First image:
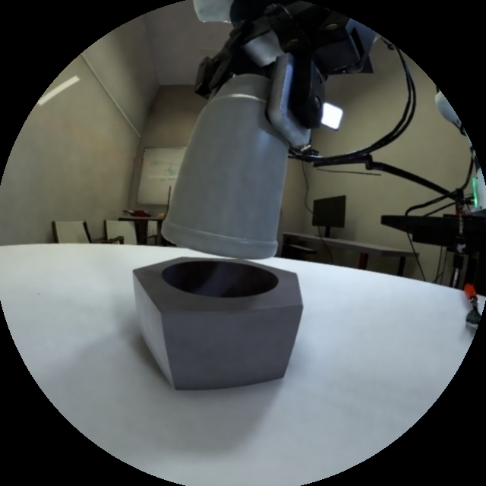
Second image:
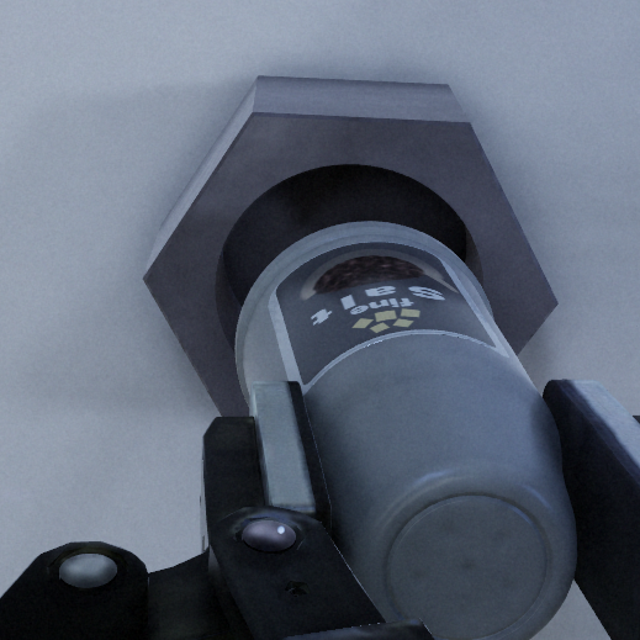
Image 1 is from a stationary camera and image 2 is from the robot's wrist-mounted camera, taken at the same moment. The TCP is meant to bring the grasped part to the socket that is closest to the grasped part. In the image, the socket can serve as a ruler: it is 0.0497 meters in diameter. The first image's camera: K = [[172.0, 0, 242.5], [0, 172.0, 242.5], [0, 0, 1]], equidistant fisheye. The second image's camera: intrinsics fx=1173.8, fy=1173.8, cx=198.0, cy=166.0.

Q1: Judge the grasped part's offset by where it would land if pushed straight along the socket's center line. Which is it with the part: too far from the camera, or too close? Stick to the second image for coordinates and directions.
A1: Too far from the camera, 4.0 mm.

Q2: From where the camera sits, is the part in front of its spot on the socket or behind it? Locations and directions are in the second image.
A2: behind

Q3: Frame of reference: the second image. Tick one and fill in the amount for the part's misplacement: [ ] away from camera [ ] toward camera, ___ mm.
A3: Away from camera, 4.0 mm

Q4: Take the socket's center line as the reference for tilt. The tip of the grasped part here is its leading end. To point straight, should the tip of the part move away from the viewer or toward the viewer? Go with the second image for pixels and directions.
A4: toward

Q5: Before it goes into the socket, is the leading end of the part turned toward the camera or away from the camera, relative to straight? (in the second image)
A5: away

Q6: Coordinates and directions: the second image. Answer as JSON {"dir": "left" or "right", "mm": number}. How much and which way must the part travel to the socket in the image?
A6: {"dir": "left", "mm": 1.5}

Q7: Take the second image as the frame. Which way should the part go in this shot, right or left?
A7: It should go left.

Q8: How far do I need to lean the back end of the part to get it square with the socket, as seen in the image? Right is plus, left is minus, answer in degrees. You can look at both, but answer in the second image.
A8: -7.2°
